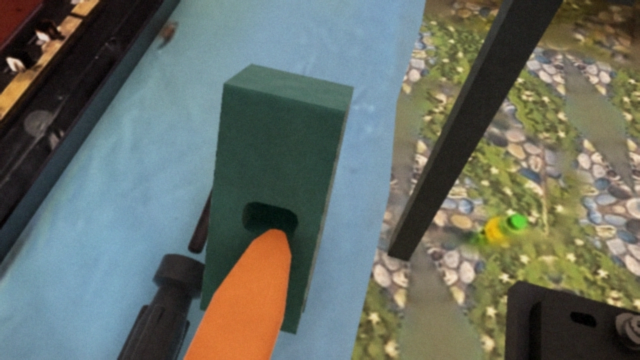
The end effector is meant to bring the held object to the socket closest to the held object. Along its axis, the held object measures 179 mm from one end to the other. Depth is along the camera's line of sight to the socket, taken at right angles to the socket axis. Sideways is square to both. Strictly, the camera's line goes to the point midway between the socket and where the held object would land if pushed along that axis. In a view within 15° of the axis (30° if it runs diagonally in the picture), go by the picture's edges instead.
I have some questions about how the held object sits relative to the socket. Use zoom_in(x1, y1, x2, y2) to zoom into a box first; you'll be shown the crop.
zoom_in(170, 160, 370, 360)
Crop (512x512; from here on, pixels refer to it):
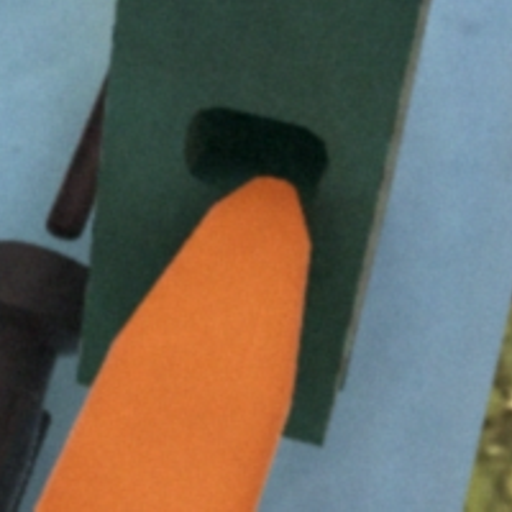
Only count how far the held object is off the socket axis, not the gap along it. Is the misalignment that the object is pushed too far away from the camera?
Yes
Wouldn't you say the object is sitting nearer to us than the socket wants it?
No
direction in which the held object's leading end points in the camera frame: [0.16, -0.49, 0.86]
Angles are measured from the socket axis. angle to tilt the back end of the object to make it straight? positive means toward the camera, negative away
+5°
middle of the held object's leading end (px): (273, 196)
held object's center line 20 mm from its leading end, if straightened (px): (226, 302)
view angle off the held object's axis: 39 degrees
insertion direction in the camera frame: [0.15, -0.41, 0.90]
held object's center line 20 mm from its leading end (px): (225, 317)
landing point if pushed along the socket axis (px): (274, 193)
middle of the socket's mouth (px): (255, 157)
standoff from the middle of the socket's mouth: 1 mm
